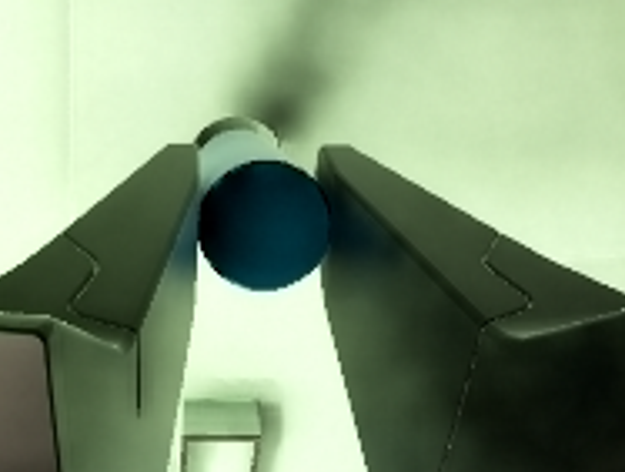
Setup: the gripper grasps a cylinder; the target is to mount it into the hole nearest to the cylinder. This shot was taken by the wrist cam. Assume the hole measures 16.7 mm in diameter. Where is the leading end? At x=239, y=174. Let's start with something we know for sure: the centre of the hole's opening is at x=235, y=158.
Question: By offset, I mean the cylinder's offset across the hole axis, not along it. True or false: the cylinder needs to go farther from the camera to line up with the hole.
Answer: True

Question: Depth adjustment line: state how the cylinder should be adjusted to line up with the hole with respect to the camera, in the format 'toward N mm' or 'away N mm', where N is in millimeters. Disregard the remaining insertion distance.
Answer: away 1.1 mm

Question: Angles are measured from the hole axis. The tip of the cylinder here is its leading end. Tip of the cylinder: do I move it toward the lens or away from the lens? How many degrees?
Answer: Toward the lens, 20°
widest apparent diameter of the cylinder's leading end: 91 px
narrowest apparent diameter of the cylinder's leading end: 89 px
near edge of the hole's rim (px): x=230, y=117
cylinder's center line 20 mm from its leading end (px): x=247, y=190
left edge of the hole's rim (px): x=190, y=164
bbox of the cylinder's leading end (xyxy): [193, 129, 284, 219]
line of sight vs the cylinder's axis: 8°
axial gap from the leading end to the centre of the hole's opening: 8.6 mm
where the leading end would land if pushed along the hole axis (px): x=236, y=153
